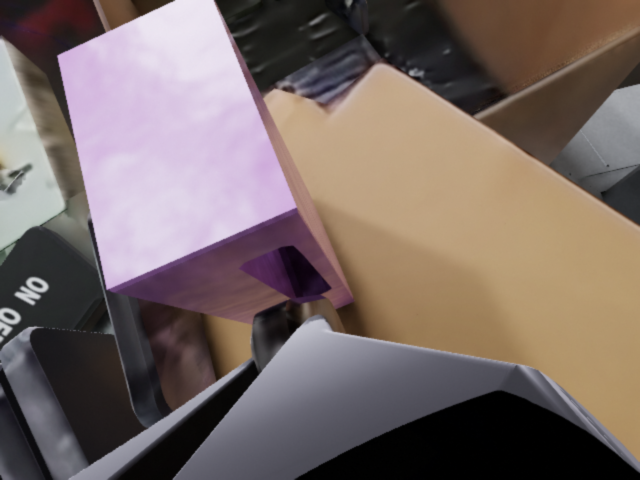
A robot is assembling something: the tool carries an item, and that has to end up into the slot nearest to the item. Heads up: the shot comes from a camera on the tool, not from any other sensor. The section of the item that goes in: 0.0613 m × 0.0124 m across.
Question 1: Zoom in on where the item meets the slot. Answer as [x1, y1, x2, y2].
[120, 170, 360, 410]
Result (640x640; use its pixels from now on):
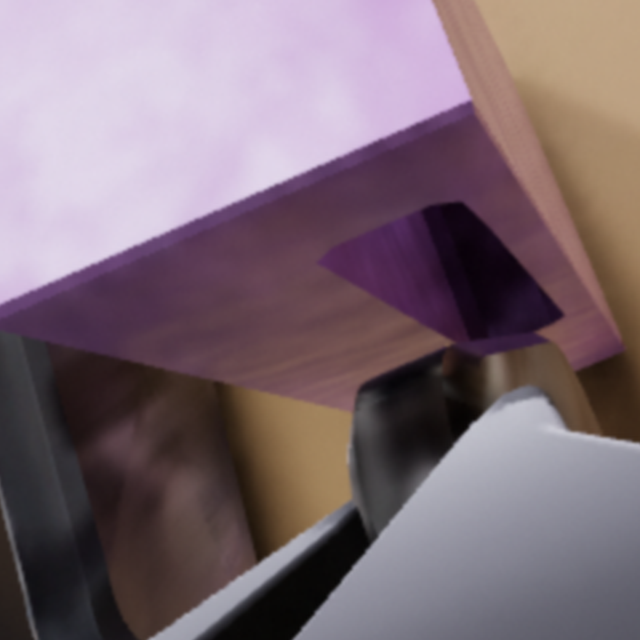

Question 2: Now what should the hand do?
Tilt the item's rear end 9° nearer to the camera, pivoting on its leading end. Twist it 4° clockwise, as seen from its rear end. Move the item 2.7 mm to the right and 1.6 mm further from the camera. Then push it straight in.
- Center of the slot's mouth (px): [470, 295]
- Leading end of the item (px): [463, 350]
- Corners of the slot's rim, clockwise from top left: [307, 257], [461, 191], [567, 317], [476, 356]
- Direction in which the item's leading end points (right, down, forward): [-0.39, -0.91, 0.16]
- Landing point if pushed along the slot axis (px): [445, 301]
